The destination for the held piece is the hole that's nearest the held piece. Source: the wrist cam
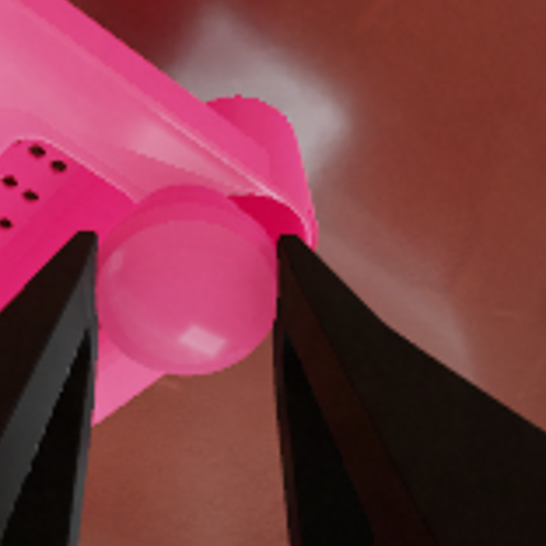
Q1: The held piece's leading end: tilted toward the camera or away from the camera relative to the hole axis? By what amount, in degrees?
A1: Away, 14.0°
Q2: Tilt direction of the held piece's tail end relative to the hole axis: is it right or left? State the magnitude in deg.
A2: Right, 1.0°
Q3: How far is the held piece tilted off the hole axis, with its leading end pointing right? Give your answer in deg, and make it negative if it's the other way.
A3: -1.0
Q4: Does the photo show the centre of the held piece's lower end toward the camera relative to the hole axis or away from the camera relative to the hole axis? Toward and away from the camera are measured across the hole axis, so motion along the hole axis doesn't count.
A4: Toward
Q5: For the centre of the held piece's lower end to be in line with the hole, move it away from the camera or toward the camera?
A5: Away
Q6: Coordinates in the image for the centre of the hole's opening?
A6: [243, 245]
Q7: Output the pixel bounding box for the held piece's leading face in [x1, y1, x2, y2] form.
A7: [121, 183, 250, 297]
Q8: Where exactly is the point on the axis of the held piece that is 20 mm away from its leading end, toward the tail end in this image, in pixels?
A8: [186, 302]
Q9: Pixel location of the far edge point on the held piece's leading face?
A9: [190, 297]
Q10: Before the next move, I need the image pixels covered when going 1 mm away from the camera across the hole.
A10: 4.1
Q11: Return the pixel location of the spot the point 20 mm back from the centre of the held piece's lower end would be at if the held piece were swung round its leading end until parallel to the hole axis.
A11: [186, 327]
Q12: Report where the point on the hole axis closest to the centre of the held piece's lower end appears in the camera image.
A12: [246, 270]
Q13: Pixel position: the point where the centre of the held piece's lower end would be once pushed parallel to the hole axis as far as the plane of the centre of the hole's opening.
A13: [185, 217]
